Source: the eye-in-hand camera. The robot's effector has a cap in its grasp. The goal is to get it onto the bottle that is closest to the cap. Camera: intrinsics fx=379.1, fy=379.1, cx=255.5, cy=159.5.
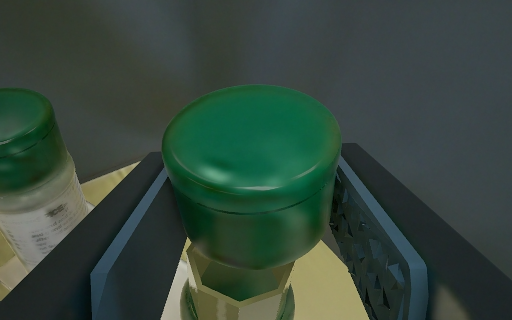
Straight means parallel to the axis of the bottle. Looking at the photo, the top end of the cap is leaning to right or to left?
left

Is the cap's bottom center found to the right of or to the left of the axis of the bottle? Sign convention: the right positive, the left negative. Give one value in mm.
+2.4

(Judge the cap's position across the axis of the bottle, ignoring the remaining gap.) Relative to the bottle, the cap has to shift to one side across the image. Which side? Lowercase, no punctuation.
left

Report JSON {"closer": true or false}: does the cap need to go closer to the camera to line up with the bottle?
{"closer": true}

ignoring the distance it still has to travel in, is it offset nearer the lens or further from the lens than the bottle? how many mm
further from the lens, 2.2 mm

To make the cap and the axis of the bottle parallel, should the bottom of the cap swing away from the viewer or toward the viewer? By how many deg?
1° away

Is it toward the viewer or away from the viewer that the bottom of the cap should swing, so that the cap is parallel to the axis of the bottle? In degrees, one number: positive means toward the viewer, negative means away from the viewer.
-1
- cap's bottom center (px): [256, 206]
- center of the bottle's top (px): [241, 254]
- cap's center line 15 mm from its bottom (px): [252, 158]
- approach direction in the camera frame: [-0.07, 0.72, 0.69]
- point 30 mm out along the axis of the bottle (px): [248, 173]

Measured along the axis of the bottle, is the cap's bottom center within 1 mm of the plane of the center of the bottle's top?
no
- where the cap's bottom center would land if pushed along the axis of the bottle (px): [251, 247]
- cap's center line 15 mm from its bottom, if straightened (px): [261, 160]
